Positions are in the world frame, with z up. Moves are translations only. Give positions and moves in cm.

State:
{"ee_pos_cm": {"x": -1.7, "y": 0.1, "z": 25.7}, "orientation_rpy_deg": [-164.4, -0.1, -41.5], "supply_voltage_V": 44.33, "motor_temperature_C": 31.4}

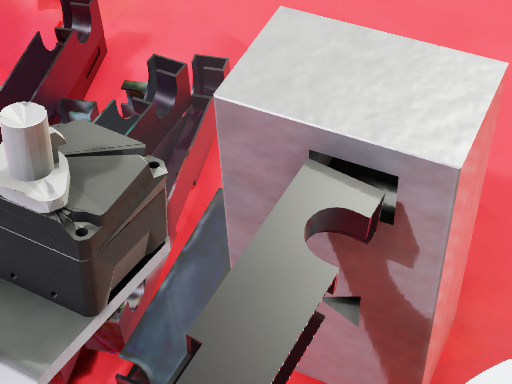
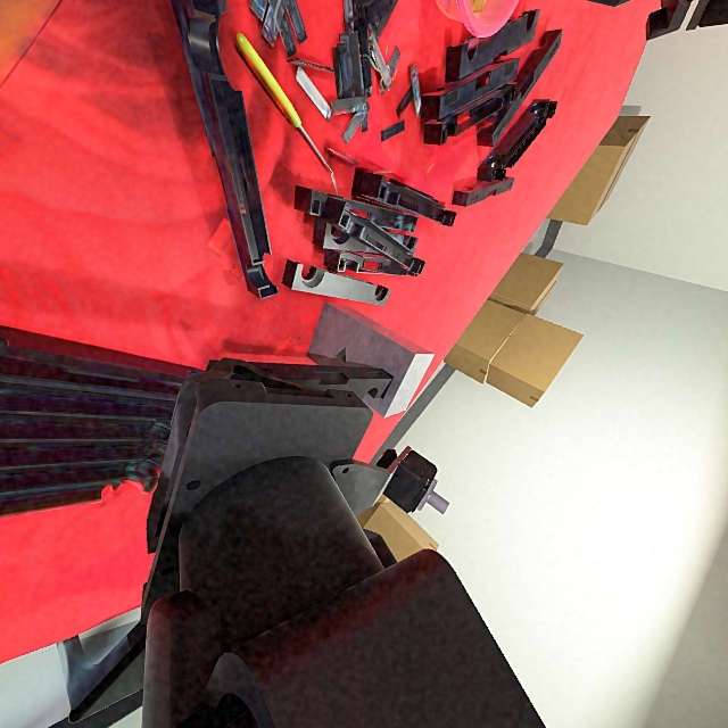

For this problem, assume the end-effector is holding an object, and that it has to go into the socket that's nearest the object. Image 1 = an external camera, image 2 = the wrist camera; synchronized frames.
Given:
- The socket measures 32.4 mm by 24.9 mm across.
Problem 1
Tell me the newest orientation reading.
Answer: [-164.4, -0.1, -41.5]
